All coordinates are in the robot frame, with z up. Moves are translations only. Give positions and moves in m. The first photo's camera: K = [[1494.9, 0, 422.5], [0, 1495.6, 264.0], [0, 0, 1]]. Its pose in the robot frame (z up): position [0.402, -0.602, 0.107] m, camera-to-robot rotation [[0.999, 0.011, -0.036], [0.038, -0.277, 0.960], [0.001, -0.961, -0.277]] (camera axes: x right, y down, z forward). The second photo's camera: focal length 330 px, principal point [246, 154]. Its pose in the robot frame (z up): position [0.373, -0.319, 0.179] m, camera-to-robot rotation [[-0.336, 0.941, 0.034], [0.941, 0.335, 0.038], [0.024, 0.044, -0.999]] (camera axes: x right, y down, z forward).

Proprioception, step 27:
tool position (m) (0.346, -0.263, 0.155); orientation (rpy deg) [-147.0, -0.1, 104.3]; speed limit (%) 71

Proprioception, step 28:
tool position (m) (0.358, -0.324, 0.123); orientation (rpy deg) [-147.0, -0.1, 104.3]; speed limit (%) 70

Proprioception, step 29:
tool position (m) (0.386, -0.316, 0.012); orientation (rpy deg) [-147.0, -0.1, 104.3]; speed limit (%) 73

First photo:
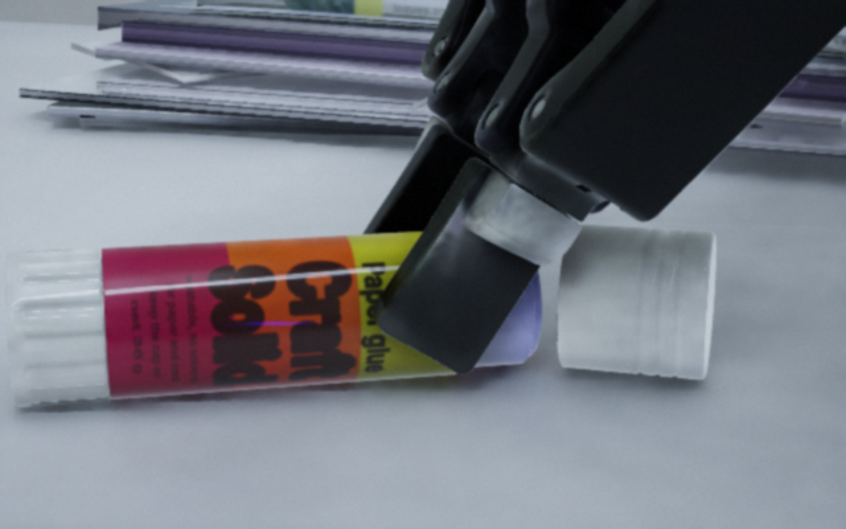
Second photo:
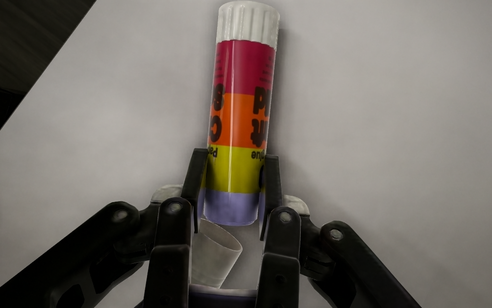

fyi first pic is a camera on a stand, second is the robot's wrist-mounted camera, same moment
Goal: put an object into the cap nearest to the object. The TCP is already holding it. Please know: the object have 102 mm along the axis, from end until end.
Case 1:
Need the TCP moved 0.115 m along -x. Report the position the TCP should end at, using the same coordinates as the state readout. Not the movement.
(0.271, -0.316, 0.012)
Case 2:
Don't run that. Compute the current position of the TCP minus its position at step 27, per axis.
(0.040, -0.053, -0.143)
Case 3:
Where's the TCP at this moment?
(0.386, -0.316, 0.012)
